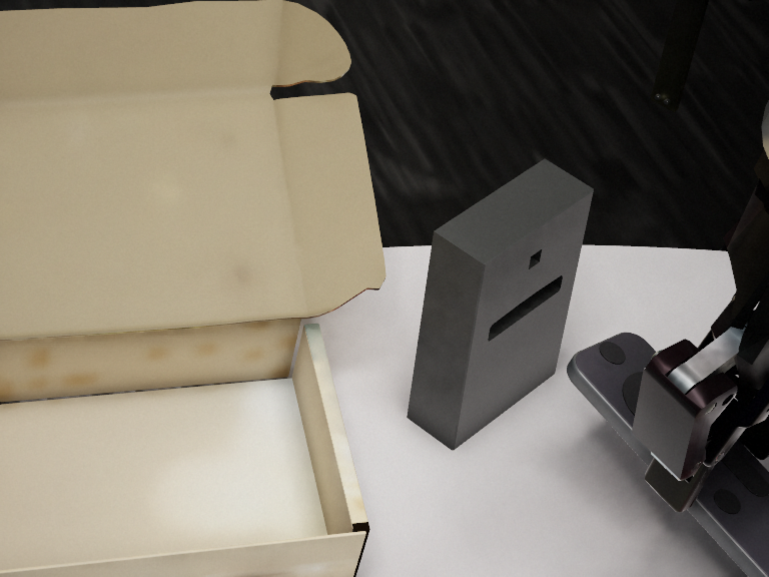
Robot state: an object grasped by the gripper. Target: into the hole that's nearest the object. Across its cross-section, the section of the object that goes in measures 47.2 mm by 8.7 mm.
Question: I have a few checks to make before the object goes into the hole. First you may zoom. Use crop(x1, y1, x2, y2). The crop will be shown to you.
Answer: crop(289, 97, 769, 577)
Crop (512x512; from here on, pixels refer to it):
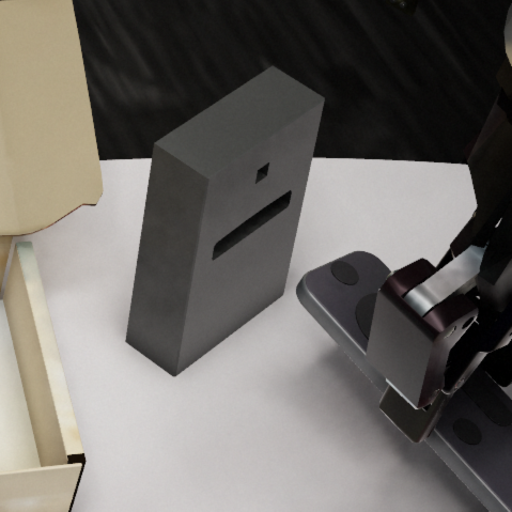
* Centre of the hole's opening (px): [252, 224]
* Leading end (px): [326, 266]
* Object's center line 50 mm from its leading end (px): [411, 358]
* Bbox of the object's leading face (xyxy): [292, 246, 360, 286]
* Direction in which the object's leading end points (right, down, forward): [-0.62, -0.70, 0.35]
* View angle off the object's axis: 74.4 degrees
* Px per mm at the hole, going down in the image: 2.5
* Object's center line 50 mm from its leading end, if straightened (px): [428, 334]
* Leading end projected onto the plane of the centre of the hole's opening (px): [261, 222]

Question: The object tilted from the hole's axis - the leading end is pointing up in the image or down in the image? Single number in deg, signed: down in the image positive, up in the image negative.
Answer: -13.2

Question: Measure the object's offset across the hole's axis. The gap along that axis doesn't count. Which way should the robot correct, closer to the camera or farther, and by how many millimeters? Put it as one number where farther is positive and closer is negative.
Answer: -6 mm

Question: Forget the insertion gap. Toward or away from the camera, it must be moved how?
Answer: Toward the camera

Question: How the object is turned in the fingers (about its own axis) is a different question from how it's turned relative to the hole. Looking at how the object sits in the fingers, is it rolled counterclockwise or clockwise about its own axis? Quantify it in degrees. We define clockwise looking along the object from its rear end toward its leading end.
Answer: Clockwise, 11.2 degrees

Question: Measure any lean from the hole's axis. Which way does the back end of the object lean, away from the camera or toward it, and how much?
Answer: Away from the camera, 5.3 degrees.

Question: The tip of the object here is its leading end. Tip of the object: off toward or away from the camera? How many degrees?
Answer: Toward, 5.3°

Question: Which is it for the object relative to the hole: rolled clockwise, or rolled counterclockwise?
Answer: Clockwise

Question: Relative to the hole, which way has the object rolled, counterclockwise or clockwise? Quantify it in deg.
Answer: Clockwise, 11.4 degrees

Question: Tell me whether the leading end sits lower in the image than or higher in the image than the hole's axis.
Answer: Higher

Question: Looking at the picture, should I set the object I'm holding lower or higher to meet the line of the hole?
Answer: lower
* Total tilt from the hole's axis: 14.2 degrees
